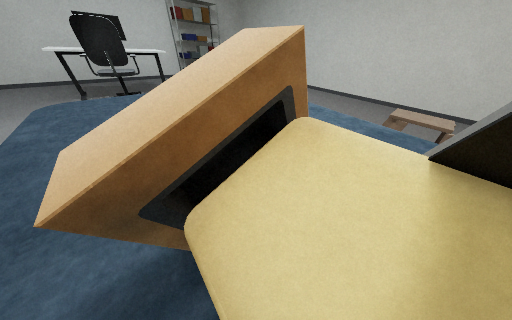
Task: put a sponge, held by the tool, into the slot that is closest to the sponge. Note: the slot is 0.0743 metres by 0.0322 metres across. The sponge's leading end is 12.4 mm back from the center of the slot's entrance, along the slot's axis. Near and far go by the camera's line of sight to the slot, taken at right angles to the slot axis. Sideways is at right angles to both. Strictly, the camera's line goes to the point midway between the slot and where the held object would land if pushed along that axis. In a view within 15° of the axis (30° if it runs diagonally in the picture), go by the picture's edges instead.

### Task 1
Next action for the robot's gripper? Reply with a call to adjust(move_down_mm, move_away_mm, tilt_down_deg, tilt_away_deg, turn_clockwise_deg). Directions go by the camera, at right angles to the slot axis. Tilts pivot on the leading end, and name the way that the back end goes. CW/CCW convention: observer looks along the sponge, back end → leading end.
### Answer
adjust(0.5, -0.4, 1, 2, -2)
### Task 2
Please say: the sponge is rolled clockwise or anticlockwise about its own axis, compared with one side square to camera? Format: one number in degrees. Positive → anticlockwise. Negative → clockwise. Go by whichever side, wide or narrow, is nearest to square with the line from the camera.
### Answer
-11.4
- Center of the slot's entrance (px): [240, 163]
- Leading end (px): [255, 176]
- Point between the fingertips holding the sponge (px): [384, 281]
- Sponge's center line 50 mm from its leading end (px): [365, 269]
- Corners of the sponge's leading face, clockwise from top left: [183, 214], [295, 115], [299, 152], [218, 232]
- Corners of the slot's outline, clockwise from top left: [157, 203], [282, 97], [290, 139], [203, 222]
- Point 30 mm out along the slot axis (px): [280, 200]
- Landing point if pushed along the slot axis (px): [241, 163]
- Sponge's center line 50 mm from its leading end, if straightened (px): [362, 271]
